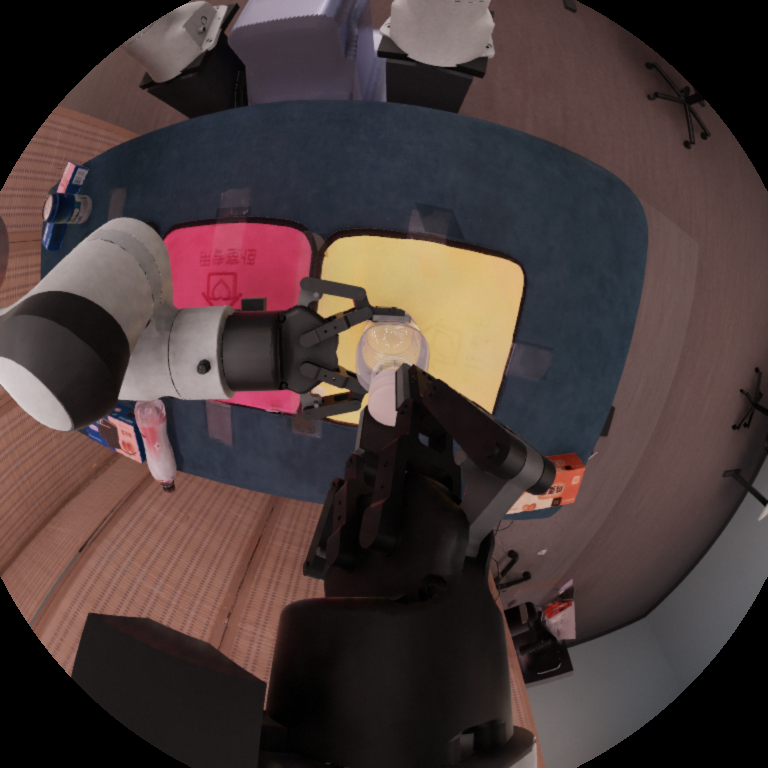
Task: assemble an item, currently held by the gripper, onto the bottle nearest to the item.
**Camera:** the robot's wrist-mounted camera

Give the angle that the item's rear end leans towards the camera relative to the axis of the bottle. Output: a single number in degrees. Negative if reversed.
-16

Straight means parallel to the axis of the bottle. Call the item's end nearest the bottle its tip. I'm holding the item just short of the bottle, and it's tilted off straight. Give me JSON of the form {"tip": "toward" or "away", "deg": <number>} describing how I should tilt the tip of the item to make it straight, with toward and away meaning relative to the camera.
{"tip": "away", "deg": 16}

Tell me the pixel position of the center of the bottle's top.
(394, 384)

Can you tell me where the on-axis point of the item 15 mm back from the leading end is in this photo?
(394, 405)

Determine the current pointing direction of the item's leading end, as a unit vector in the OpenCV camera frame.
[0.04, -0.58, 0.81]

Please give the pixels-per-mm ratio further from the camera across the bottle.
1.4

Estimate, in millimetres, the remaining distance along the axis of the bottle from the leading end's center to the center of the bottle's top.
10 mm

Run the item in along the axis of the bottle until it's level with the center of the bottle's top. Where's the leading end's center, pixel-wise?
(394, 384)
